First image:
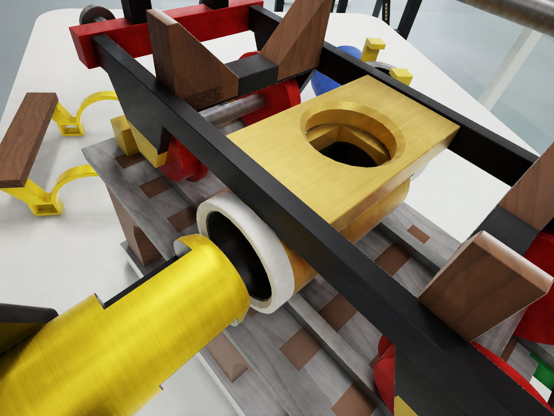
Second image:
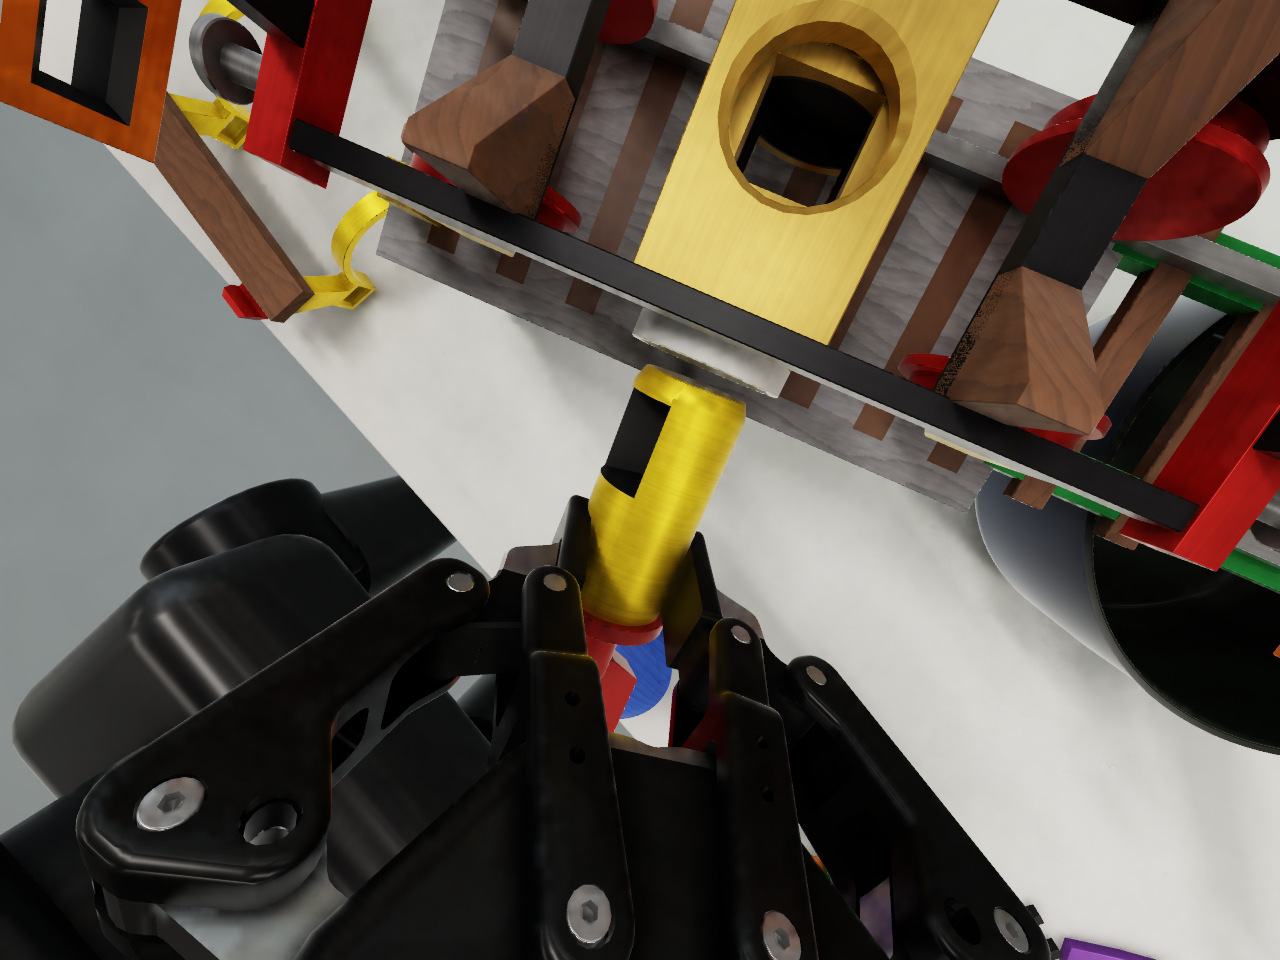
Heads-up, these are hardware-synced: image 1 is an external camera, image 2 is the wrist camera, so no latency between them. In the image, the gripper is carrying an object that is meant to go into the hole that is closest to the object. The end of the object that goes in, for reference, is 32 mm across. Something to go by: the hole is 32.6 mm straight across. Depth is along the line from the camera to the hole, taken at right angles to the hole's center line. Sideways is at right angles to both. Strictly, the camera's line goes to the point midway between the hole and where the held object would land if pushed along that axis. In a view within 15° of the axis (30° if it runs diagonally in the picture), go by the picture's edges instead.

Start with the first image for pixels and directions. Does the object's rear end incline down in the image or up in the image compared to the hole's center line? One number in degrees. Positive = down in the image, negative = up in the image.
2.3
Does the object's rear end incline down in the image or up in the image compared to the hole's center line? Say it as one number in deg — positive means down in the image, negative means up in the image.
2.3
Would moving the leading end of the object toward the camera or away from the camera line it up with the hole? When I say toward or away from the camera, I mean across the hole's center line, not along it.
toward
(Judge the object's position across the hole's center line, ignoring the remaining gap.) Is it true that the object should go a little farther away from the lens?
No
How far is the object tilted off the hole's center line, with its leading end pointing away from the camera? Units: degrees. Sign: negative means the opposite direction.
-1.2
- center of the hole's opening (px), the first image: (233, 258)
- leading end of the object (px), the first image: (221, 271)
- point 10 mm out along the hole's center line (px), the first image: (207, 276)
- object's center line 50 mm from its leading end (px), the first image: (58, 393)
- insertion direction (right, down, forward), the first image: [0.73, -0.47, 0.50]
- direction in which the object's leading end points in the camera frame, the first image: [0.71, -0.51, 0.48]
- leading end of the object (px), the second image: (696, 383)
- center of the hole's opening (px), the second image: (704, 365)
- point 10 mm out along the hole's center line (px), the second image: (688, 401)
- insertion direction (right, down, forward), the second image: [0.39, -0.89, -0.24]
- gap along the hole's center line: 5.0 mm
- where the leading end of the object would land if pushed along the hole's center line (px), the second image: (704, 365)
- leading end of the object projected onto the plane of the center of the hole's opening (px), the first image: (233, 262)
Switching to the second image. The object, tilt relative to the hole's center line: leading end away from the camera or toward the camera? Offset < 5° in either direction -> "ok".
ok
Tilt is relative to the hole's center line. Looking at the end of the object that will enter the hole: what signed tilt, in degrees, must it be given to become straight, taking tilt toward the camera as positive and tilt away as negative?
-2.0°
